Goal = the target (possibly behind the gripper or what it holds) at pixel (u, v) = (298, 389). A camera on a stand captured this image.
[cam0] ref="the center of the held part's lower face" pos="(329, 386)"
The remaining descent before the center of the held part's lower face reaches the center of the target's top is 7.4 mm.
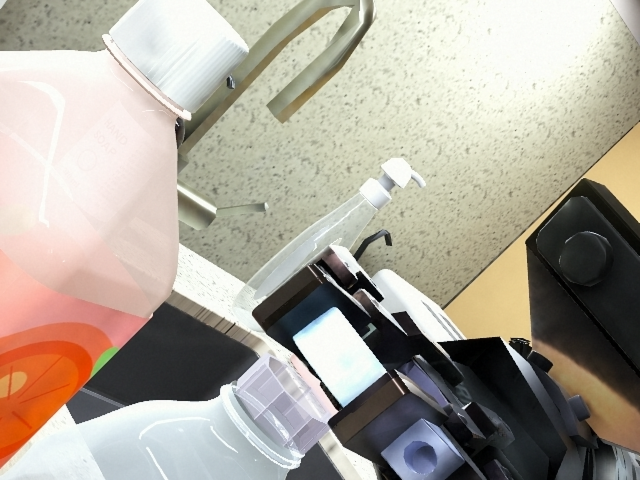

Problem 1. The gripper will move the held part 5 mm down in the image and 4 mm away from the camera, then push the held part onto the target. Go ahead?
No. That move goes the wrong way. Tilt the held part's back end 6.3 degrees up in the image and 9.7 degrees toward the camera, pivoting on its leading end. Move the held part 5 mm up in the image and 4 mm away from the camera. Then slide it straight on.
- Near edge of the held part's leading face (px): (328, 389)
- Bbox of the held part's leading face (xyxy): [292, 337, 366, 435]
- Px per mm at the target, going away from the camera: 0.8
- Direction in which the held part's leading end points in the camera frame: [-0.79, 0.61, -0.02]
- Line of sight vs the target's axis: 77.0 degrees
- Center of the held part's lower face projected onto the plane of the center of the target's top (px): (309, 405)
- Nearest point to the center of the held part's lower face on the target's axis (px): (318, 370)
